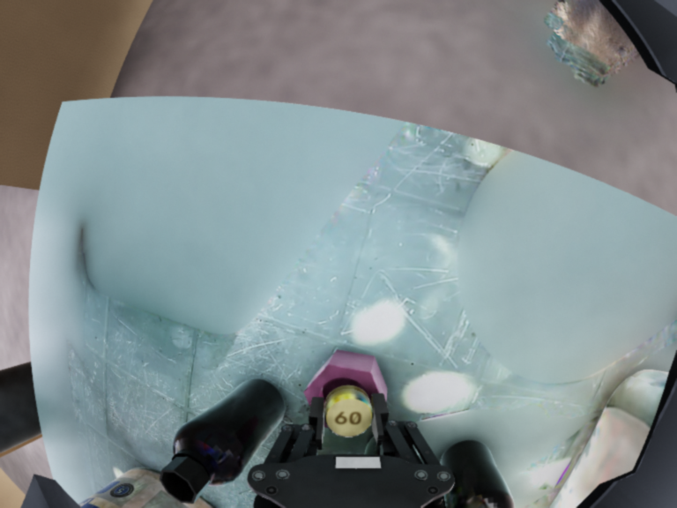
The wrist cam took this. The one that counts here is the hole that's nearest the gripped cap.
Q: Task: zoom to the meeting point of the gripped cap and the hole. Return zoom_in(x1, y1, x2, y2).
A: zoom_in(280, 340, 410, 470)
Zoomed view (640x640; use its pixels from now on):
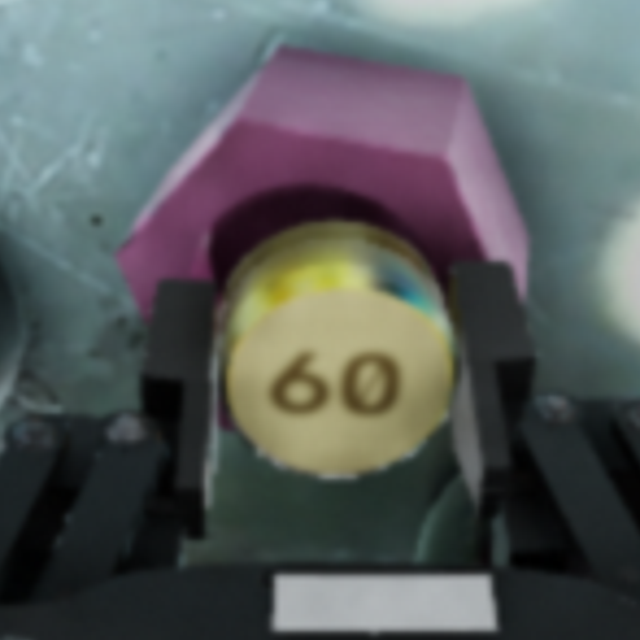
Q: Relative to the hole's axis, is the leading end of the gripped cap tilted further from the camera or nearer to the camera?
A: Further
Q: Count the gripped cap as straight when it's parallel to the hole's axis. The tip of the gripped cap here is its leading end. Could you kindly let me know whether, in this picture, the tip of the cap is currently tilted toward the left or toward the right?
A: The tip is tilted toward the left.
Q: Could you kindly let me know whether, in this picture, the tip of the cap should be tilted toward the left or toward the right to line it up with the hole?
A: The tip should be tilted toward the right.
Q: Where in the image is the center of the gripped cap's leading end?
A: (332, 319)
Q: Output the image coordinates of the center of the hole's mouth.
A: (314, 299)
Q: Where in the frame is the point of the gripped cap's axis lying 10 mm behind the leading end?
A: (334, 355)
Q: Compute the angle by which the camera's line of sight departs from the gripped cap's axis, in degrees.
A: 26.9
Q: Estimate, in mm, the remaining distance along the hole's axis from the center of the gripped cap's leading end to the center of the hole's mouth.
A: 6 mm
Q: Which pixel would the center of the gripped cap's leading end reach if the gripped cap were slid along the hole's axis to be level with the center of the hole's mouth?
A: (338, 300)
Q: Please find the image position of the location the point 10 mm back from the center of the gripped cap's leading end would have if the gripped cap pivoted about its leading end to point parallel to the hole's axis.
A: (319, 355)
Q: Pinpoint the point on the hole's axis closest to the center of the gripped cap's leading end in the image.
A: (307, 318)
